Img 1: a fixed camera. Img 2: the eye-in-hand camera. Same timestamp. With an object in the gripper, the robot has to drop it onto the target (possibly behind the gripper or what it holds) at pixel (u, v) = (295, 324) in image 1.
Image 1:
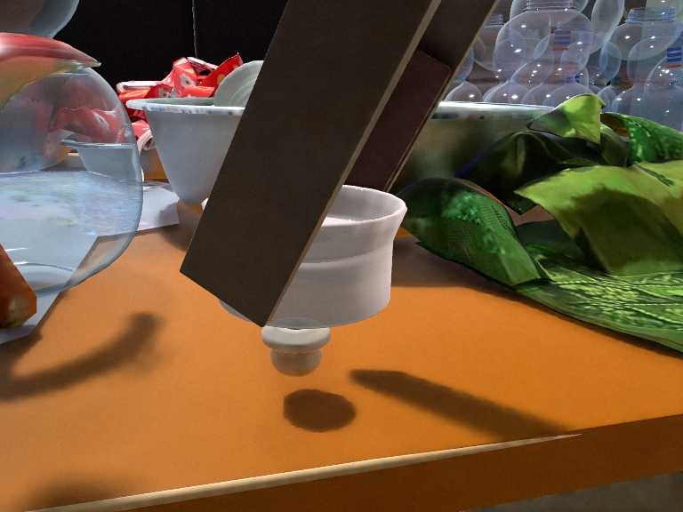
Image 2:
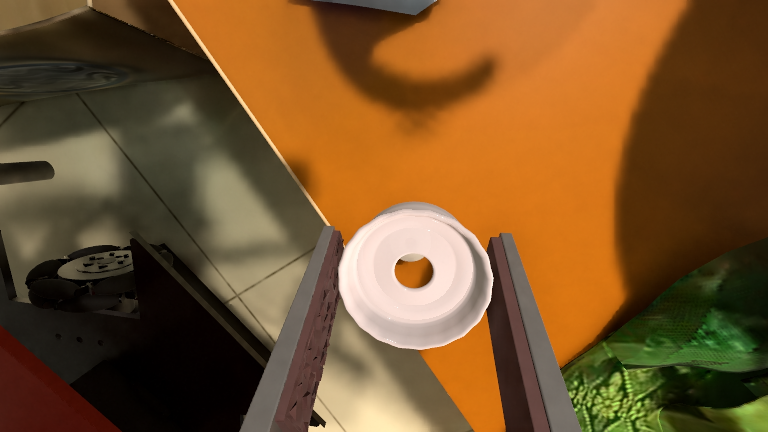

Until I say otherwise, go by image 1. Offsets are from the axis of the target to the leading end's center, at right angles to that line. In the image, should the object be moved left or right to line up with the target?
Left
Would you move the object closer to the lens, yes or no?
Yes
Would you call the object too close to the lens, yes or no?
No
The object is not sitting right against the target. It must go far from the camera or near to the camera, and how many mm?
Near to the camera, by 0.8 mm.
